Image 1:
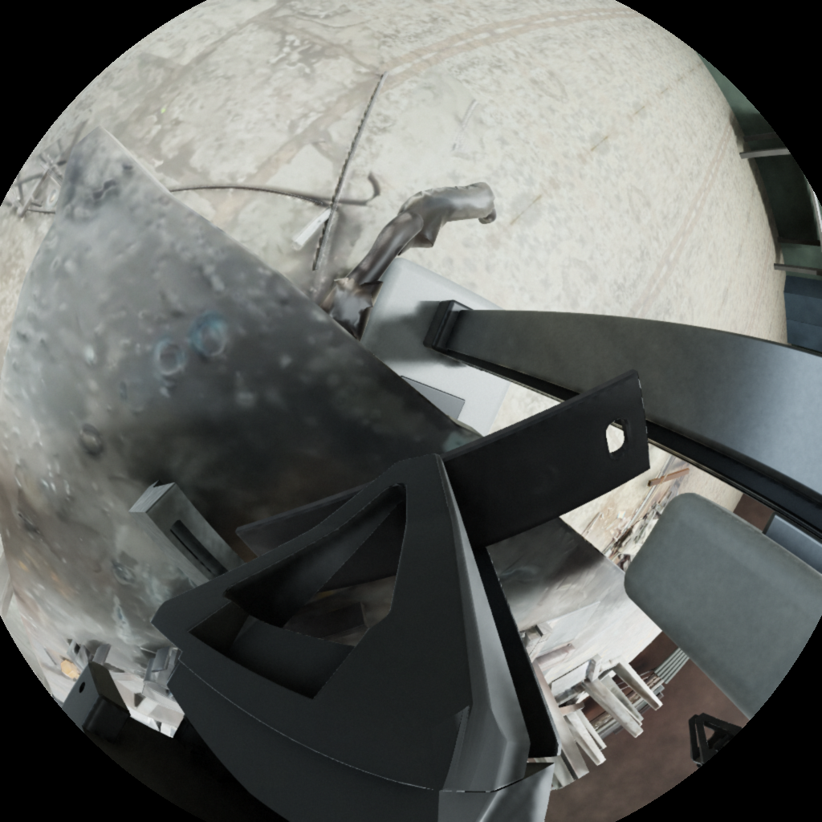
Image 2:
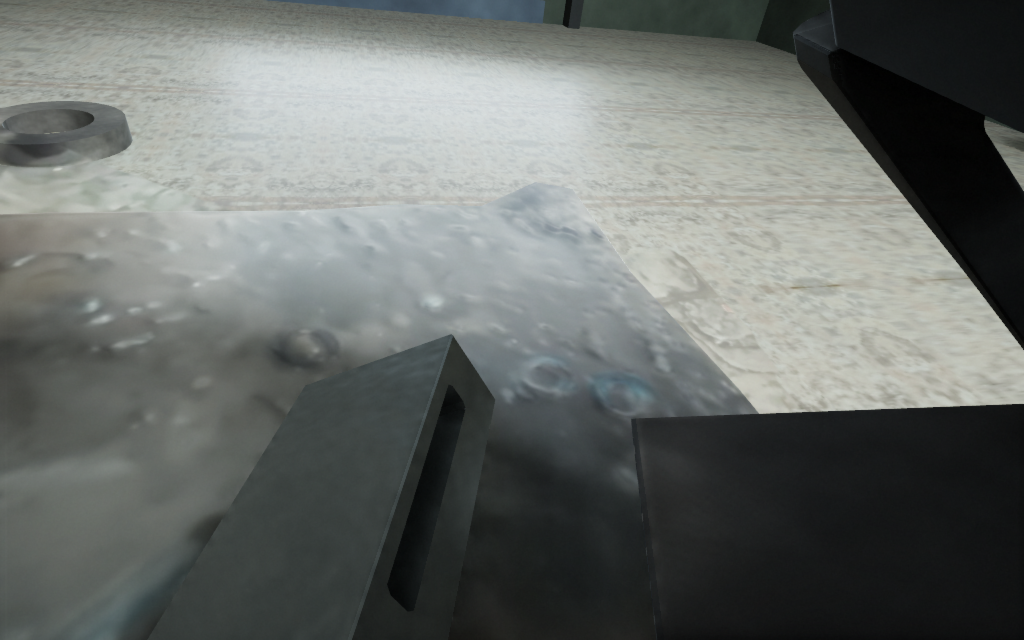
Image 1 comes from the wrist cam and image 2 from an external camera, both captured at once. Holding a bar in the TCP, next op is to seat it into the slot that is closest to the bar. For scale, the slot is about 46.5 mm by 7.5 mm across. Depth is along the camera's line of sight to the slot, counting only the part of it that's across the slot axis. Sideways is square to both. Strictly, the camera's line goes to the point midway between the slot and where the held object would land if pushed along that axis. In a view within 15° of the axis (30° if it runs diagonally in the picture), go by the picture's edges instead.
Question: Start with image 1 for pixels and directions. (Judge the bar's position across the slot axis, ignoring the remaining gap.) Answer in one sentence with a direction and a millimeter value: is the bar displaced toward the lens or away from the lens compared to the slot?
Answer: It is displaced 13.6 mm away from the lens.

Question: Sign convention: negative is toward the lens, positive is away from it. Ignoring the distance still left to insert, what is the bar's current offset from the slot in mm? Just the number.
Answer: 13.6

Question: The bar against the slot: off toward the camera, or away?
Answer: away

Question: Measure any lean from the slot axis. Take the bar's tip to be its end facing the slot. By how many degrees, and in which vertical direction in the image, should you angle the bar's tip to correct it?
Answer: 15° up

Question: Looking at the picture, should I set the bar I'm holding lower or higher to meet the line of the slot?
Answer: lower

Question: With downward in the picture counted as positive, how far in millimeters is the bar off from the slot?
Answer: -3.2 mm

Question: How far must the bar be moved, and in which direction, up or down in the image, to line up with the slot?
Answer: 3.2 mm down

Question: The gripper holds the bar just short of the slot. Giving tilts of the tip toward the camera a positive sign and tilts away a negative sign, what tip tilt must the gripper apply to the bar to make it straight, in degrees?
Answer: -9°

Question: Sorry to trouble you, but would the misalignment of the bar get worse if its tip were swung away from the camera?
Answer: No

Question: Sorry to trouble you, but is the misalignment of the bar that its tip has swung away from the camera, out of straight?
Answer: No

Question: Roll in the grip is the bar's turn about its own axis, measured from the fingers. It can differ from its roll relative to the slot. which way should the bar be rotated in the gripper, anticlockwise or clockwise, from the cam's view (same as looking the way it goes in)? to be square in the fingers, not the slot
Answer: anticlockwise

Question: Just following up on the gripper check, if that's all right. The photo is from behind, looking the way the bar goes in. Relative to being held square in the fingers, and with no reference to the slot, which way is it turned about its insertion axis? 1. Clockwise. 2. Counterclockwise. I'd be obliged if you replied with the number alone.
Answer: 1

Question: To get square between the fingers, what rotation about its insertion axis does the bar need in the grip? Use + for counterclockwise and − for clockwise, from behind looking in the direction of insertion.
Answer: 2°
